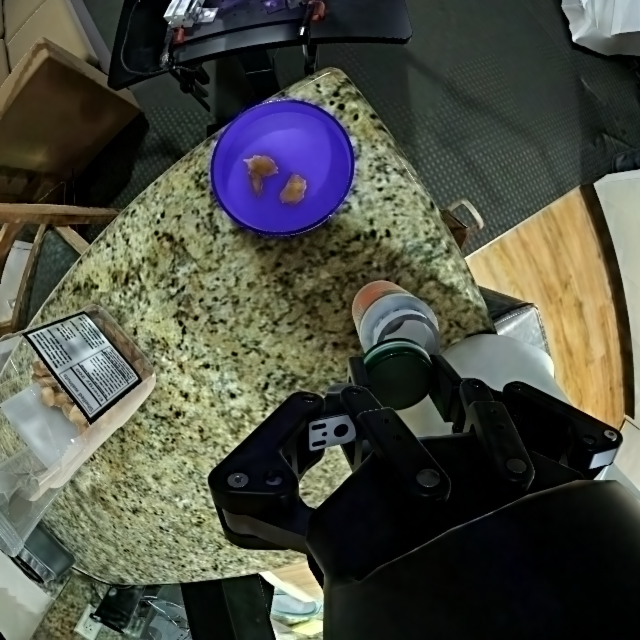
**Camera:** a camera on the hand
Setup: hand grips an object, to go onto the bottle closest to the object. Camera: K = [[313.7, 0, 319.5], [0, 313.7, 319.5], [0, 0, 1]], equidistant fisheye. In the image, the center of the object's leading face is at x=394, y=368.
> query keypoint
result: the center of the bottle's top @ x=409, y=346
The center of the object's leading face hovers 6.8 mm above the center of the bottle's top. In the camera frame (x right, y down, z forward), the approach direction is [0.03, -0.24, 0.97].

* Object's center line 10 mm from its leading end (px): x=397, y=379
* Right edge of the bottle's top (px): x=440, y=346
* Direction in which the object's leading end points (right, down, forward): [0.02, -0.46, 0.89]
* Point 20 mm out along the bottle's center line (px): x=418, y=359
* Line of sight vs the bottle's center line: 23.7 degrees
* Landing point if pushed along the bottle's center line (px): x=392, y=363

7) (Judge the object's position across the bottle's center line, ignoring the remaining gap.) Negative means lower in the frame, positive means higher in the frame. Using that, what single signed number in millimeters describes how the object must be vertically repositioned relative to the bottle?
+10.2 mm

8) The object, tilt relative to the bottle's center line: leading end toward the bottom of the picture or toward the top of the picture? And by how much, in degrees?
Up, 13.7 degrees

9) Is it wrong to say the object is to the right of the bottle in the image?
Yes

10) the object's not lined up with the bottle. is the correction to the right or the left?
to the right
